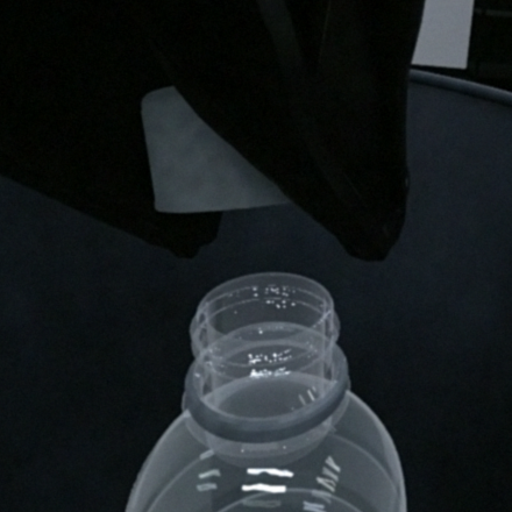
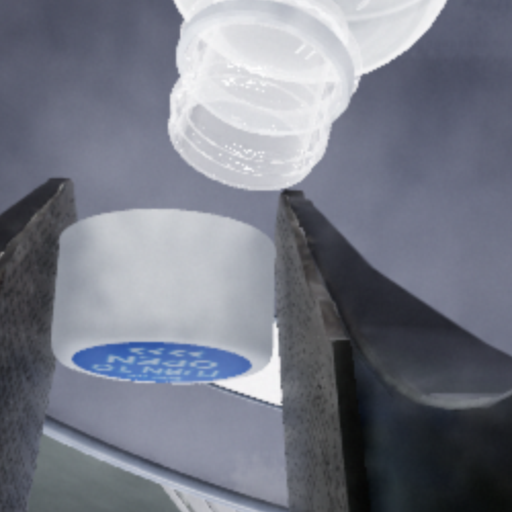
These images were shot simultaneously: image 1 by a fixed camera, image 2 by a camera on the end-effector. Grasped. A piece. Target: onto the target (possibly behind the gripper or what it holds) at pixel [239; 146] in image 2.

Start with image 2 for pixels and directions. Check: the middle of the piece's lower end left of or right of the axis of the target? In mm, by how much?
Left, 5.6 mm
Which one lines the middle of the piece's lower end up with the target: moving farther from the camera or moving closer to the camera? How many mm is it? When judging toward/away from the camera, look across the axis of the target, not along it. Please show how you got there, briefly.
Image 2: leading end at x=167, y=248, target at x=239, y=146
Image 1: leading end at x=265, y=195, target at x=267, y=304
Let g be the gap along the axis, d the offset away from image 2's camera, and s the offset to the right in image 2
s ≈ -5.6 mm
In image 2 it looks 17.1 mm out along the axis: 0.81 g + 0.59 d + 0.01 s = 17.1
In image 1 it looks 0.3 mm across the axis (right is positive): 0.67 d - 0.75 s = 0.3
Solving: g = 25.4 mm, d = -5.8 mm
Answer: Farther, 5.8 mm
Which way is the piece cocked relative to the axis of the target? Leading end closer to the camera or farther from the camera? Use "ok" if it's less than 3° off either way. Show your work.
If it were straight, the piece would be seen about 61° from end-on
It's seen about 71° from end-on
Its back end leans 71 - 61 = 10° farther from the camera, so its leading end points closer to the camera
Answer: Closer
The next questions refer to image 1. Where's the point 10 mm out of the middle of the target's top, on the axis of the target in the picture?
x=265, y=258
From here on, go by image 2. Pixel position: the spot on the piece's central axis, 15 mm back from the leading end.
x=162, y=353
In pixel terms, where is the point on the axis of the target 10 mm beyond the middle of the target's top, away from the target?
x=224, y=195
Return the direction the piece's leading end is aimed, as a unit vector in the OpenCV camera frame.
[0.03, -0.90, 0.44]
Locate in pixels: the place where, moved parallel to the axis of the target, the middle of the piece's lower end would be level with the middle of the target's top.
x=213, y=115
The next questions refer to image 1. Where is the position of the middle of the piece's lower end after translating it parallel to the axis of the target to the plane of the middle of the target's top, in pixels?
x=270, y=329
